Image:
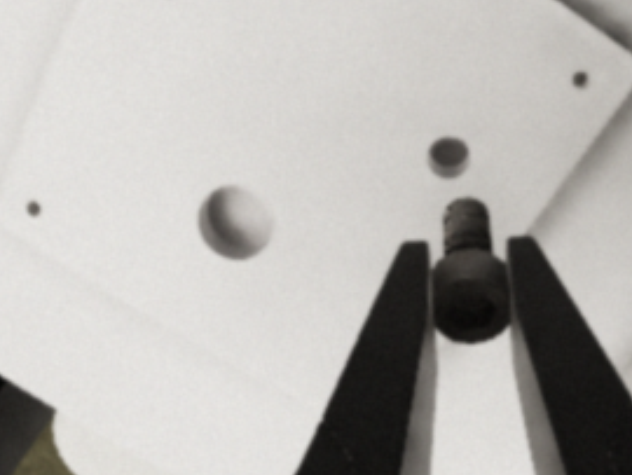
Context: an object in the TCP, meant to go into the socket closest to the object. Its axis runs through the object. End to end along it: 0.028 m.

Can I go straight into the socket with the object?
No. Tilt the object's tail end 12° to the near side, pivoting on its leading end. Shift the object 2.8 mm left and 3.8 mm to the near side. Then slide it straight in.
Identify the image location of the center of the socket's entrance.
(449, 158)
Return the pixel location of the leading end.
(466, 215)
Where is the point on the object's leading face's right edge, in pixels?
(489, 214)
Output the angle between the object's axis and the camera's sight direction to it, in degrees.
31°
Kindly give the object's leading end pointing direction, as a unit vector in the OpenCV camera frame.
[-0.07, -0.60, 0.80]
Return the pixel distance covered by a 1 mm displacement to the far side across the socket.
4.6
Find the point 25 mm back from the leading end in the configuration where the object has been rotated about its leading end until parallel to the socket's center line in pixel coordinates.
(469, 269)
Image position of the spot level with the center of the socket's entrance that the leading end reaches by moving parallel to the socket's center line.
(463, 174)
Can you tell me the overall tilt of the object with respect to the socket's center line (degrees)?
12°
